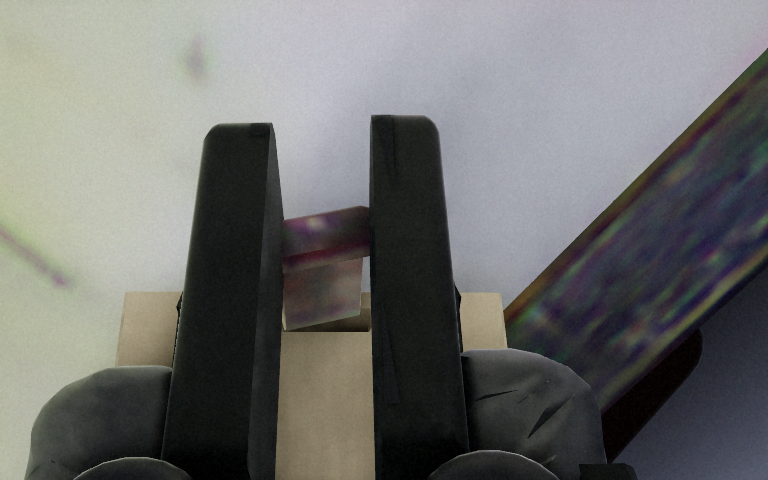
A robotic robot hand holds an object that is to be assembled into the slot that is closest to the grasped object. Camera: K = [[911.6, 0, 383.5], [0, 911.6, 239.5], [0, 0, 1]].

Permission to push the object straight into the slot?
No. Swing the object's rear end 2° toward the viewer, pivoting on its leading end. Roll it 14° clockwise, as seen from its rear end. Move the object 0.7 mm to the right. Then slide it straight in.
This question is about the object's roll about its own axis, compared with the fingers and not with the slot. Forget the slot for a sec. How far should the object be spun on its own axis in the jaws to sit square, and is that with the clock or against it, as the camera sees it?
14 degrees with the clock
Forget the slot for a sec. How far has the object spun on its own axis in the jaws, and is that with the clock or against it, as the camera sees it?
14 degrees against the clock
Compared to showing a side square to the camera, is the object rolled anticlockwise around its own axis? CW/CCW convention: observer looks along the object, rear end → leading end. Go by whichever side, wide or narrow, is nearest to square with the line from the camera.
yes
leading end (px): (321, 317)
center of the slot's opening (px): (326, 320)
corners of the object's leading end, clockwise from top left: (281, 319), (356, 303), (360, 316), (284, 332)
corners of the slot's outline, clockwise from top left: (282, 308), (370, 308), (371, 332), (281, 332)
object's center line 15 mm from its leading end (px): (320, 251)
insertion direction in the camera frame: [-0.06, 0.55, 0.83]
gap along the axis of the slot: 1.0 mm
